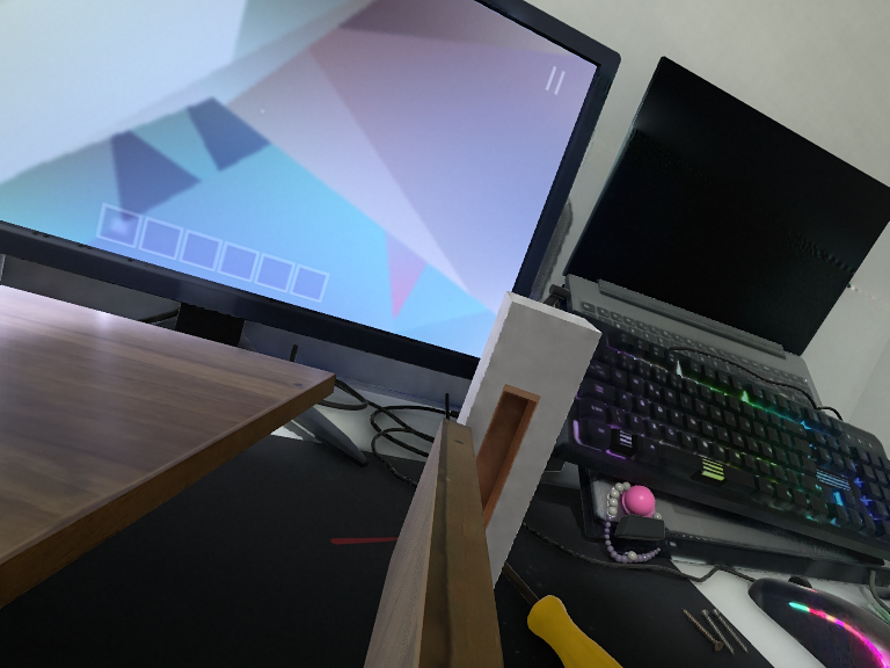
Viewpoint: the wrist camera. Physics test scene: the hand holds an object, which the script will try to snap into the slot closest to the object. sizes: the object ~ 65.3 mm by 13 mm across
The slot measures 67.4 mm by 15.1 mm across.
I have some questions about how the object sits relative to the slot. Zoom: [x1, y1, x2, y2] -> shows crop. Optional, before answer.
[160, 228, 600, 668]
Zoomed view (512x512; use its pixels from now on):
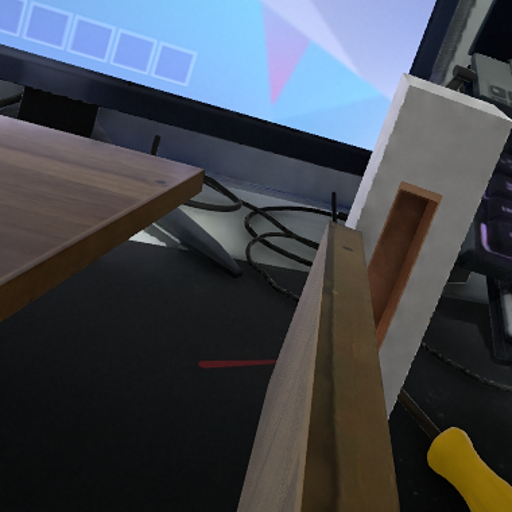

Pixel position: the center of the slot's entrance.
(387, 274)

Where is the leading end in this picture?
(315, 308)

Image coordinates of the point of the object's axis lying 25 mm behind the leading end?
(311, 335)

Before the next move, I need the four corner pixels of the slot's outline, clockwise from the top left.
(400, 188), (438, 202), (375, 356), (339, 343)

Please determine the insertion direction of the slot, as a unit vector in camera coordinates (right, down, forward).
[0.05, -0.20, 0.98]

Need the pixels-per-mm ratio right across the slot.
2.6

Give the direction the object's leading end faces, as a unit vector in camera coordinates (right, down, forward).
[0.02, -0.06, 1.00]

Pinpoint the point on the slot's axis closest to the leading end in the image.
(388, 290)

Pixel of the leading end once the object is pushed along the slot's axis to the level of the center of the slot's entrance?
(317, 292)

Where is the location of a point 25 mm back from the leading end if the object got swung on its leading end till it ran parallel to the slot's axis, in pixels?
(309, 346)

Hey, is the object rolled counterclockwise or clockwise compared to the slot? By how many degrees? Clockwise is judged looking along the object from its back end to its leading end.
0 deg

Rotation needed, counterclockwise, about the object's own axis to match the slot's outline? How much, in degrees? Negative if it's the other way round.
0

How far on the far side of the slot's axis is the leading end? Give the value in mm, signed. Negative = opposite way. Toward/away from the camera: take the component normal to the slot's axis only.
8.6

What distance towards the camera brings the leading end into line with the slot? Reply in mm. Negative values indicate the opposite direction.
8.6

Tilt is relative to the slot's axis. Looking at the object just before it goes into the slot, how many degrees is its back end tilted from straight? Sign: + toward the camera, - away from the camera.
+8°

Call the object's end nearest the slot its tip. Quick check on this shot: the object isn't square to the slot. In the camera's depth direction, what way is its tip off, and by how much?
Away from the camera, 8°

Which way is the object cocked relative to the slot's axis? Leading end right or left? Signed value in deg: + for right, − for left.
-2

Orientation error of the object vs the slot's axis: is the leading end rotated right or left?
left

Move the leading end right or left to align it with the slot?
right

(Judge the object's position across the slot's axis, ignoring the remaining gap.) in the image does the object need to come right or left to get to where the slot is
right

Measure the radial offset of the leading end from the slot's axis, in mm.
28.0
